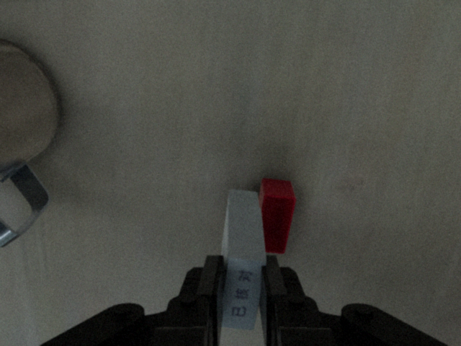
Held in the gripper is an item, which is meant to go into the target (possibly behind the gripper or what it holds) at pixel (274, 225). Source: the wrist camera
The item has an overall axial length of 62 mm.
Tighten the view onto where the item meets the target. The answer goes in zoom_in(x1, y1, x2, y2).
zoom_in(140, 106, 380, 346)
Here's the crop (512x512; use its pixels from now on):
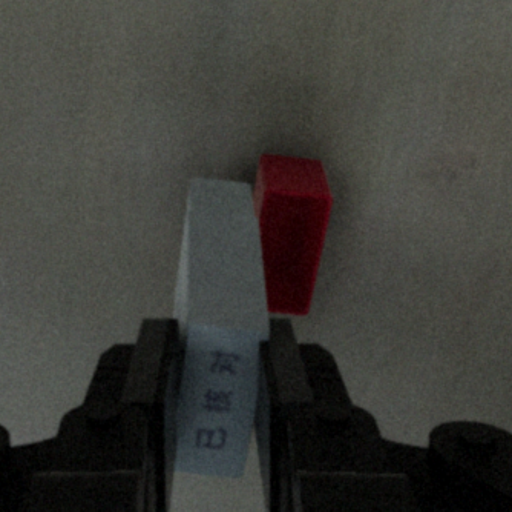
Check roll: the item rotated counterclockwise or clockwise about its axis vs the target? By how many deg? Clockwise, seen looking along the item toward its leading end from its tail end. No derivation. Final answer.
Clockwise, 0.2 deg
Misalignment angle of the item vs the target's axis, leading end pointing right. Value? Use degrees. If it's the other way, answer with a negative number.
-0.9
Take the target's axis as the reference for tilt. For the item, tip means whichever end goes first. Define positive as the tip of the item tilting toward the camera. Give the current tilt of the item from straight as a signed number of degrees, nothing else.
-2.3
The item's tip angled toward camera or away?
away
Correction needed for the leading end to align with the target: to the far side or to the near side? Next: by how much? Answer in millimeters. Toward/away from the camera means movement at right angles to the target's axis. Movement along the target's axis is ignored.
Far side, 8 mm
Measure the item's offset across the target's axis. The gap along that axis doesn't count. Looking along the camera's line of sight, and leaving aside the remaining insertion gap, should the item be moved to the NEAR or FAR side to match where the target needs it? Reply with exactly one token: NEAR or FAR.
FAR
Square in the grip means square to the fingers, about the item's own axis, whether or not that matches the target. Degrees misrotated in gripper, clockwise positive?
+8.0°
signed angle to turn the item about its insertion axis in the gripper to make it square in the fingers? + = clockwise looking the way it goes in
-8.0°
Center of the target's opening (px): [287, 254]
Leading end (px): [211, 241]
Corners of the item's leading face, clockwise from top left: [190, 176], [250, 183], [231, 302], [174, 295]
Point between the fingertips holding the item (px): [217, 382]
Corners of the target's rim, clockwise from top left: [268, 191], [329, 198], [305, 313], [247, 307]
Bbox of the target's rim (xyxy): [247, 191, 329, 313]
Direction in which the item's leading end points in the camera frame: [0.01, -0.37, 0.93]
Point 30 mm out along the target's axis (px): [298, 325]
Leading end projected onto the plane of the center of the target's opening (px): [211, 235]
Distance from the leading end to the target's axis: 21 mm
